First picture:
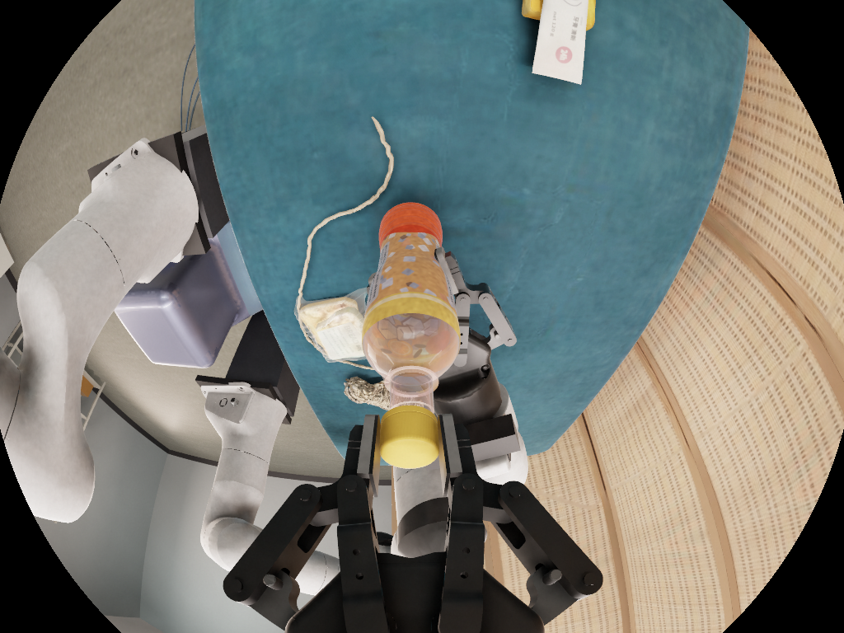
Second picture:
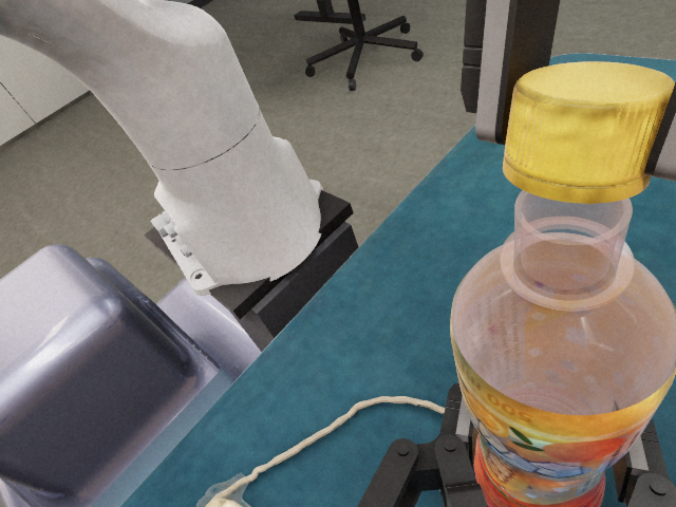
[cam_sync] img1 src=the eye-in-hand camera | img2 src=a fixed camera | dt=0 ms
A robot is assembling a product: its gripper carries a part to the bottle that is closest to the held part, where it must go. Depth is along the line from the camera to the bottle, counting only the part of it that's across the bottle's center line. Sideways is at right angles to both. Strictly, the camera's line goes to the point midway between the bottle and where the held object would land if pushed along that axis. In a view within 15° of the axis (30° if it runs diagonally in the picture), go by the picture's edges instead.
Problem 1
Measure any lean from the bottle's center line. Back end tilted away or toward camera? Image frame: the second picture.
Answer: away
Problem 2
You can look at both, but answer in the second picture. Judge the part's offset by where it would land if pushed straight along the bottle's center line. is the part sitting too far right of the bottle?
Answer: no
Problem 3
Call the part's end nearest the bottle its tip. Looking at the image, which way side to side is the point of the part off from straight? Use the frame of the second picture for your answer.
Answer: Left
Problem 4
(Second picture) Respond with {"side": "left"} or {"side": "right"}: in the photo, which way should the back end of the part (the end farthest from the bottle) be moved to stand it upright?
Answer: {"side": "left"}
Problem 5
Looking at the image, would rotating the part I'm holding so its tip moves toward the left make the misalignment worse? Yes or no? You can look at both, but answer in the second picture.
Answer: Yes
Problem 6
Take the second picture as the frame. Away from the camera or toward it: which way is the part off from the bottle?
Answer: away
